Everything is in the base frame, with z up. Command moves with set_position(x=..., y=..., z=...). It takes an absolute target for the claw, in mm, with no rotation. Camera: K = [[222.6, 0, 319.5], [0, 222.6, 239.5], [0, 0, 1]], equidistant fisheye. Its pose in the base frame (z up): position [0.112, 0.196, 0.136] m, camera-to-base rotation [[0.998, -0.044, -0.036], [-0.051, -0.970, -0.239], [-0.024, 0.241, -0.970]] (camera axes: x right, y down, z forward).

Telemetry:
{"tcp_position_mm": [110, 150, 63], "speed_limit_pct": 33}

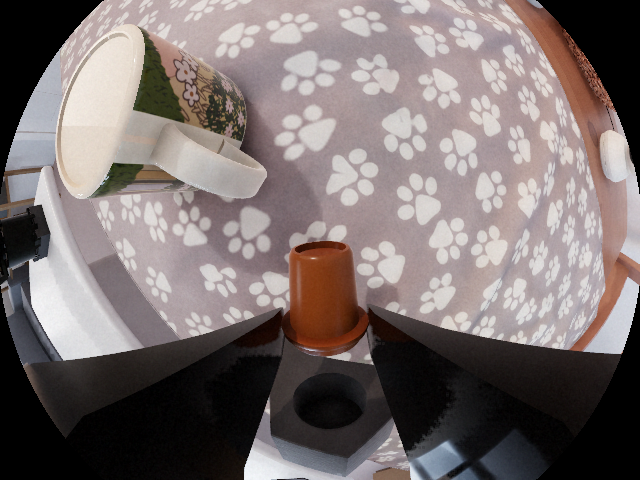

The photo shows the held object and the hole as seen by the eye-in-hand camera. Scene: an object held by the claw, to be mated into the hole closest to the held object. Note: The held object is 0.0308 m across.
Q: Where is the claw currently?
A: [110, 150, 63]
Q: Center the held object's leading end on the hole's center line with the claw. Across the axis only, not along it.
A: set_position(x=111, y=150, z=68)
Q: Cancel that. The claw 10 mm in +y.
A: set_position(x=110, y=160, z=63)
